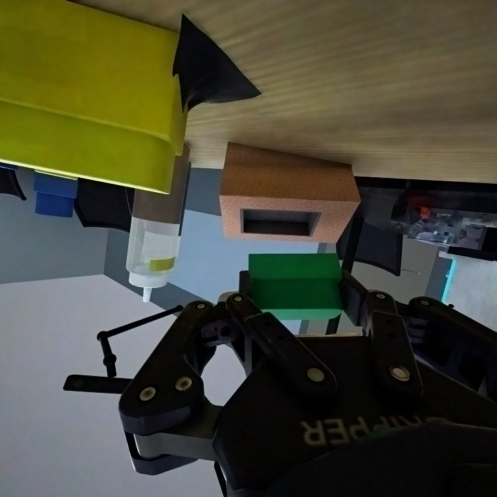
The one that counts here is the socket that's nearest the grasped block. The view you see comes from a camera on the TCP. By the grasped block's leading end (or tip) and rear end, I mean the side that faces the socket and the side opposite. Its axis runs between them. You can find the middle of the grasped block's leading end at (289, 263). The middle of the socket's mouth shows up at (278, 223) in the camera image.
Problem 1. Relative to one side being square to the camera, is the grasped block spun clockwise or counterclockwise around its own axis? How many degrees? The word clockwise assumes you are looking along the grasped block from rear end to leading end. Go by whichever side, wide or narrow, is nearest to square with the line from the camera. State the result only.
clockwise, 11°
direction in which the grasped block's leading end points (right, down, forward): [-0.01, -0.86, 0.51]
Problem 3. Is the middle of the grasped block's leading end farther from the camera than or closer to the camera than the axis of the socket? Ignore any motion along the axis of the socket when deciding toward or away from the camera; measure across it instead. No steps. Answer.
closer
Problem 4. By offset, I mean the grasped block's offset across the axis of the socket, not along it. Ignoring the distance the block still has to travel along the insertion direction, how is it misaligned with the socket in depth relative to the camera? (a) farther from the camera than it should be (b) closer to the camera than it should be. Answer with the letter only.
b
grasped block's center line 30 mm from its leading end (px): (294, 302)
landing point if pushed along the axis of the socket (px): (287, 215)
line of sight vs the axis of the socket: 51°
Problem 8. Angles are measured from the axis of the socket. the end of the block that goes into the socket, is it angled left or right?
left
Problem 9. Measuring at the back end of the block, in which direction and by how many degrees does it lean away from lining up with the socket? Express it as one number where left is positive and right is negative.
-3°
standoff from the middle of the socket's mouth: 49 mm
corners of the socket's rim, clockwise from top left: (243, 209), (318, 213), (309, 235), (243, 232)
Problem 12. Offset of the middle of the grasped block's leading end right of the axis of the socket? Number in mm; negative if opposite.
8
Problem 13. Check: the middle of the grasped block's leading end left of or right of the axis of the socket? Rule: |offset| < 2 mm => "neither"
right
